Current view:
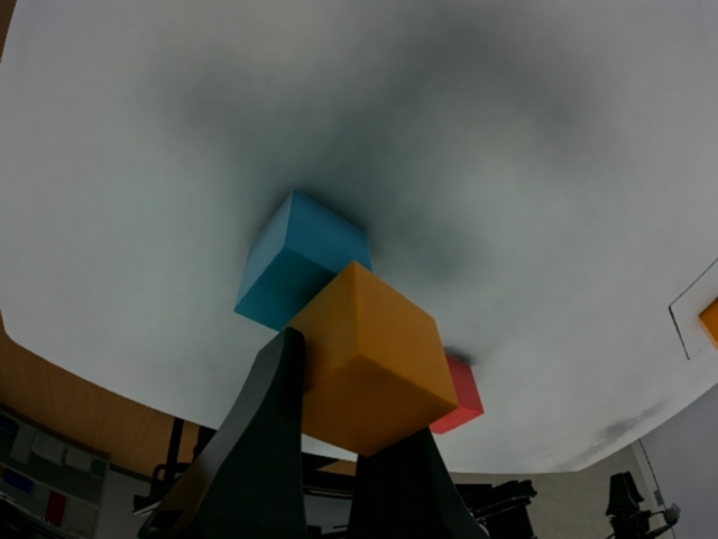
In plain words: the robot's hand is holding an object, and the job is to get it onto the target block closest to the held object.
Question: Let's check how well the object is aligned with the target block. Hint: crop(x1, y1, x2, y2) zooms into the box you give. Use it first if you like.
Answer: crop(190, 170, 540, 520)
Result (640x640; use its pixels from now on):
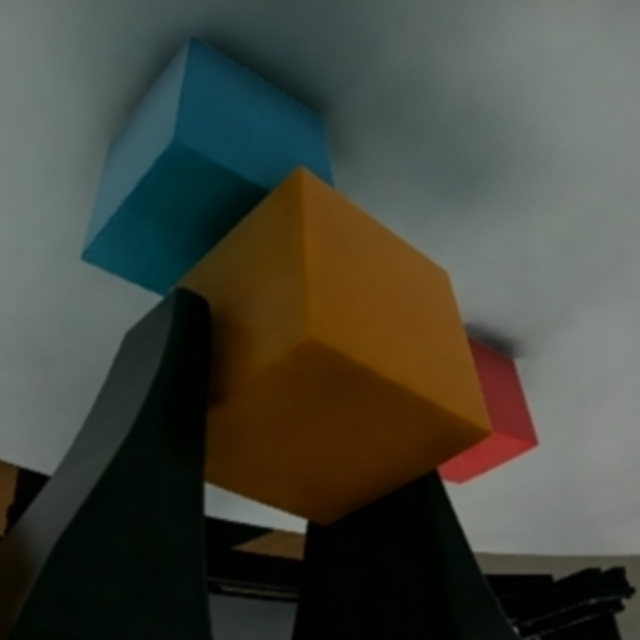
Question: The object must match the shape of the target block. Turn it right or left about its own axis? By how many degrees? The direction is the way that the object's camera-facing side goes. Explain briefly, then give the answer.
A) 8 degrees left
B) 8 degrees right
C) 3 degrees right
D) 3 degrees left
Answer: Across its leading end, its midline runs from (229, 230) to (377, 324)
Matched to the target block, that would run from (226, 233) to (381, 322)
So it's rolled about 3° right
=> D
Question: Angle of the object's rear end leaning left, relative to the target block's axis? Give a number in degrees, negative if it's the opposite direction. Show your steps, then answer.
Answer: Leading end at (308, 281)
30 mm back along its center line: (315, 403)
If it were straight, that would be at (322, 414)
The difference has a component of 7.5 px left
At about 5.93 px/mm, that's 7.5 / 5.93 = 1.3 mm
Its rear end leans asin(1.3 / 30) = 2° that way, so its leading end points right
=> 2
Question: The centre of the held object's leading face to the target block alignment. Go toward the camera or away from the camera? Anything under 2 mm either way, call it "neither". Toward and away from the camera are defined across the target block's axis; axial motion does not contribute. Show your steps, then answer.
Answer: Leading end at (308, 281), target block at (206, 248)
Gap along the axis ≈ 8.4 mm
Pushed straight on, it lands at (305, 250)
Its miss has a component of 4.4 px away from the camera
Scale that way ≈ 3.27 px/mm
Offset = 4.4 / 3.27 = 1.3 mm
=> neither
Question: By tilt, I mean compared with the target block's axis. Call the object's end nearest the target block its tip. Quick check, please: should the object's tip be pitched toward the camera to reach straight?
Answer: Yes
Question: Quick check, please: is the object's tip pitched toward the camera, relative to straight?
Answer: No
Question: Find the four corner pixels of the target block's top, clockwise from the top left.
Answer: (173, 138), (345, 232), (231, 328), (76, 261)
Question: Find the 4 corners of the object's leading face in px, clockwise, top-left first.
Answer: (168, 288), (301, 161), (448, 271), (314, 370)
